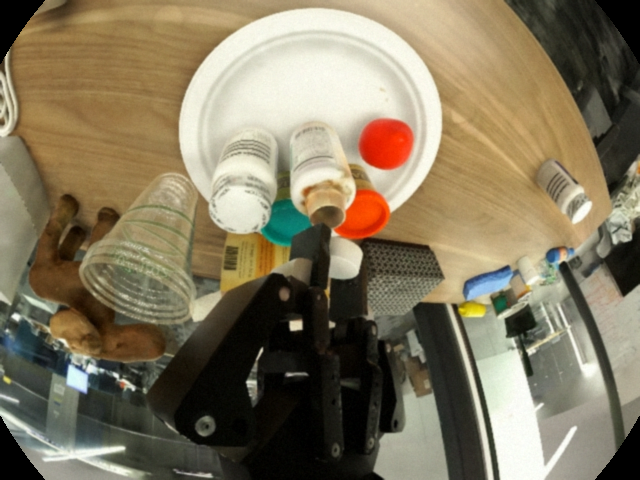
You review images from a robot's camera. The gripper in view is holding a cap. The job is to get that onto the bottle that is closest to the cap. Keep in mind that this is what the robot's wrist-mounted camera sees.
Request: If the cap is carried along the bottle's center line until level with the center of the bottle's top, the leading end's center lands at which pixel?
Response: [333, 224]
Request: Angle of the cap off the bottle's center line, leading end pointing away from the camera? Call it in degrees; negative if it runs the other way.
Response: -6
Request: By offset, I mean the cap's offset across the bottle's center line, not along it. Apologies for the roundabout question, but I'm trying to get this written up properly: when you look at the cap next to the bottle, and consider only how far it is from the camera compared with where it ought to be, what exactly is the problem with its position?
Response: It's too far from the camera
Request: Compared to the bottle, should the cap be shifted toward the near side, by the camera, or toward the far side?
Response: Toward the near side, 6 mm.
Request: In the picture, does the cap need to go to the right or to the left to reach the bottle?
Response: It needs to go to the left.
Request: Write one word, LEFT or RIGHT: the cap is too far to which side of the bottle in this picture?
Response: RIGHT
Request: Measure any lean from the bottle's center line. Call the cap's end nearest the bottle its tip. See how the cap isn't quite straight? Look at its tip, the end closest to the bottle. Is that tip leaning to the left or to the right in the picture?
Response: Right
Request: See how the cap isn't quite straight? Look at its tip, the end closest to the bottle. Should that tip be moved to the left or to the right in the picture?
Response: Left
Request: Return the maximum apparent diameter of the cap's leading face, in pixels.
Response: 50
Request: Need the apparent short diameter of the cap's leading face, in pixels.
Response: 25
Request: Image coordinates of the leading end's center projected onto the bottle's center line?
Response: [331, 244]
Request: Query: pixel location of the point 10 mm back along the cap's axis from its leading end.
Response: [334, 266]
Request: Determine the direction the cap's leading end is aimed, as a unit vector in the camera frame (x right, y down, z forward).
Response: [0.24, -0.82, 0.51]
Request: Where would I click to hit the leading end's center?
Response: [338, 250]
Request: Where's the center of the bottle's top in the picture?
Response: [327, 218]
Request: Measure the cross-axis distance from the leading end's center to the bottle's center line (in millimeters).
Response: 7
